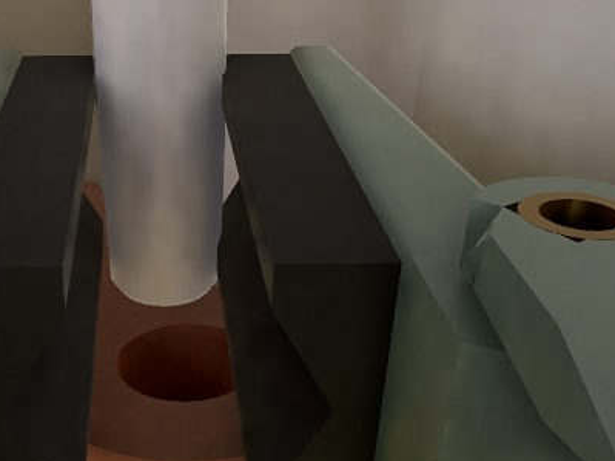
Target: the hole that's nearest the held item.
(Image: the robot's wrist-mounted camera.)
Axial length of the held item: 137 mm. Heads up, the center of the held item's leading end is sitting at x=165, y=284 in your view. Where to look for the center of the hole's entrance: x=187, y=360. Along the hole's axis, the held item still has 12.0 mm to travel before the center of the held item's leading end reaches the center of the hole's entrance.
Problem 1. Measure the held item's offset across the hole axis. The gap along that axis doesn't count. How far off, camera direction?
2.7 mm too close to the camera.
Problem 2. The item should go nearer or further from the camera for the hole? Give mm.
Further, 2.7 mm.
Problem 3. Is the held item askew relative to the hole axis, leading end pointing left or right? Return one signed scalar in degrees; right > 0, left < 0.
0
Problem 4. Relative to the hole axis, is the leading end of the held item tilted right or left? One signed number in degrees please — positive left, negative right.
0
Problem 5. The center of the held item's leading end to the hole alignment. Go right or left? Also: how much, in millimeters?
right, 2.3 mm
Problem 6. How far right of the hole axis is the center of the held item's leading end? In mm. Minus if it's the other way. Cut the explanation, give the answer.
-2.3
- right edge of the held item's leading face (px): x=219, y=283
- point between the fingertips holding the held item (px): x=157, y=161
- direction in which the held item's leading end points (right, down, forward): [0.02, 0.84, 0.54]
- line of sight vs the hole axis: 57°
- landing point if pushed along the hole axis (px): x=168, y=373
